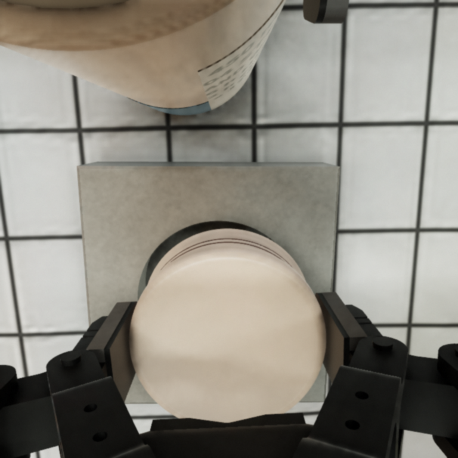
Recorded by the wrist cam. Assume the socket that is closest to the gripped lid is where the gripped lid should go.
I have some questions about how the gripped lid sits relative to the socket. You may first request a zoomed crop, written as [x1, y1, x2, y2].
[130, 150, 410, 430]
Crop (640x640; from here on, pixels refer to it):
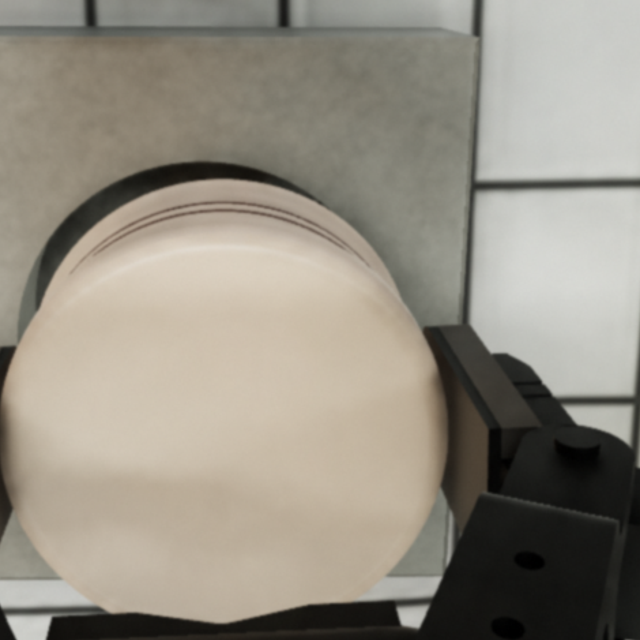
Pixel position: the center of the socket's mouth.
(202, 342)
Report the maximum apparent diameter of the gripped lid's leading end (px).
376
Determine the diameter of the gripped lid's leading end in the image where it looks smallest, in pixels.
348
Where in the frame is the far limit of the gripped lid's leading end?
(224, 528)
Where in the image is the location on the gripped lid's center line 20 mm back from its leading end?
(223, 416)
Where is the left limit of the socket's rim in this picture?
(17, 345)
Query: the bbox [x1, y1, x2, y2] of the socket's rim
[17, 161, 386, 508]
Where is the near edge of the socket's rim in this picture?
(199, 161)
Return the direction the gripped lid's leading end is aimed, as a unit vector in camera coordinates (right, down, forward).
[-0.01, -0.23, 0.97]
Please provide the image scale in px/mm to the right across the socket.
5.6
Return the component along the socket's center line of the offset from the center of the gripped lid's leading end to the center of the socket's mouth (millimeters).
7
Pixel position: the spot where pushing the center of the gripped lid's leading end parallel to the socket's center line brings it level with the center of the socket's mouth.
(221, 344)
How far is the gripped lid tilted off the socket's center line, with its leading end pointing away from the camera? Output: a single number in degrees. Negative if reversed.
-1
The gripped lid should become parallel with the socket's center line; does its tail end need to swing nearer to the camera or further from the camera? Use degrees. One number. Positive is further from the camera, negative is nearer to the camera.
-1
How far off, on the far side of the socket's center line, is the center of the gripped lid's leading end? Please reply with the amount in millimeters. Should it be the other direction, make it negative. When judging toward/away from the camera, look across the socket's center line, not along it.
0
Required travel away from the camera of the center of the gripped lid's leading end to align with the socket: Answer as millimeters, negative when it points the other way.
0
